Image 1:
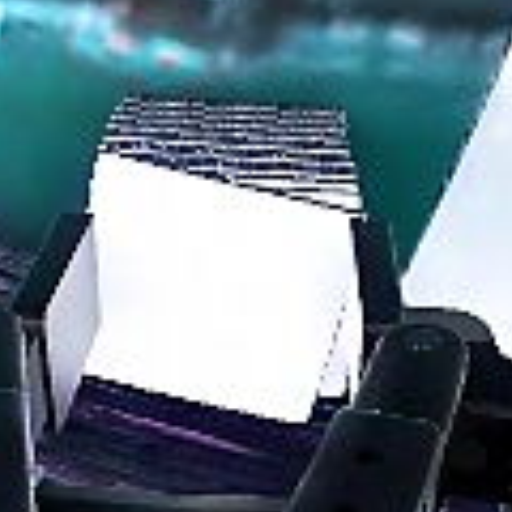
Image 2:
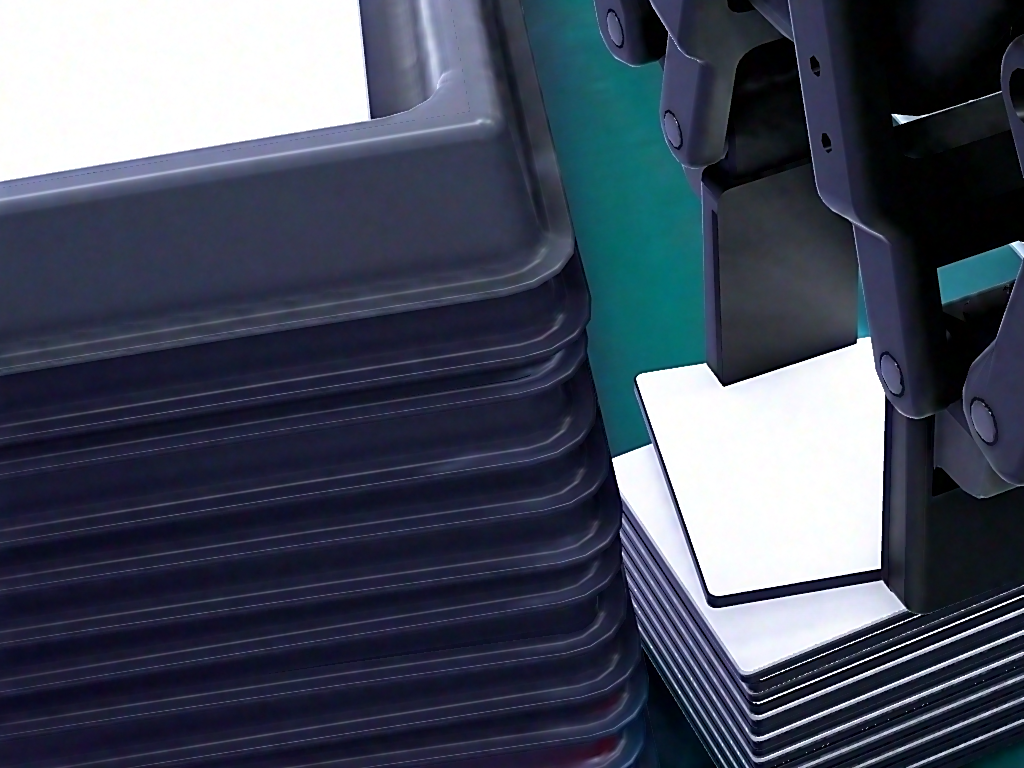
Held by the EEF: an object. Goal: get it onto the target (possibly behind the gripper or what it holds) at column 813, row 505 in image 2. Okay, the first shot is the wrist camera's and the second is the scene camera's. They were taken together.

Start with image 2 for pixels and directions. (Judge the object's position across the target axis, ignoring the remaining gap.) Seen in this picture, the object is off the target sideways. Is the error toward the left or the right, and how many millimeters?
Toward the right, 2 mm
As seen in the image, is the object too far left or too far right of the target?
Too far right
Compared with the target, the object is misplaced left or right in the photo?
Right
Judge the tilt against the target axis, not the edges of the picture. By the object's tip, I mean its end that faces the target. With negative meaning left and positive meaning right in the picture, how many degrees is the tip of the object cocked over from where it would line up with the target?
-5°
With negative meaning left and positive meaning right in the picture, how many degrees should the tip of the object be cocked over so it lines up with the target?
5°
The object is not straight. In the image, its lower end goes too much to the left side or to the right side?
left
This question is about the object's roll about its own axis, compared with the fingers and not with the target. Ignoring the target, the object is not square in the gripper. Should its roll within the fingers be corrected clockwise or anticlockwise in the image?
Anticlockwise
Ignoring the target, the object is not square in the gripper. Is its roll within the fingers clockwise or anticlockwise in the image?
Clockwise
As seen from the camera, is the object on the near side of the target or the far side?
far
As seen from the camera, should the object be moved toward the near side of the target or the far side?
near
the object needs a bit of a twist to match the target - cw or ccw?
ccw
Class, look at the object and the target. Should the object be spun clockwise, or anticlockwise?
anticlockwise
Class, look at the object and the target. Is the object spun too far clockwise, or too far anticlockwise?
clockwise
